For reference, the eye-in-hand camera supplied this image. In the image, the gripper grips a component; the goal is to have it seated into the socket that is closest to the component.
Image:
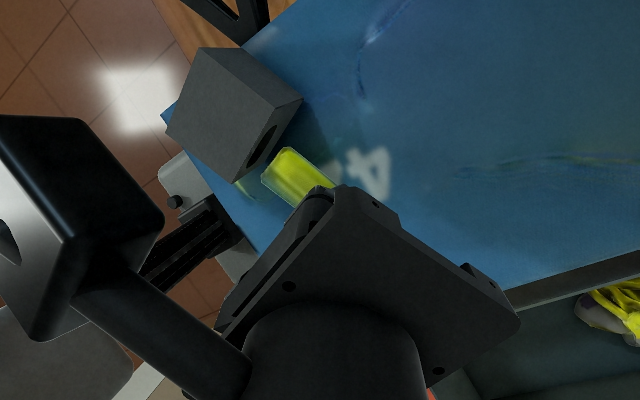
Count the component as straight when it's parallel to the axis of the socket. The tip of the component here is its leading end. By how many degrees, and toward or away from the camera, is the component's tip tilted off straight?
10.8 degrees, toward the camera.

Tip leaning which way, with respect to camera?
Toward the camera.

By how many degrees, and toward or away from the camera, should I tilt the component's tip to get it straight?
10.8 degrees, away from the camera.

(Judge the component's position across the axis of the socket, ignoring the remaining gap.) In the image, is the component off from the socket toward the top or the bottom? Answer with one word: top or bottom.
bottom

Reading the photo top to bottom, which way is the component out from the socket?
Toward the bottom
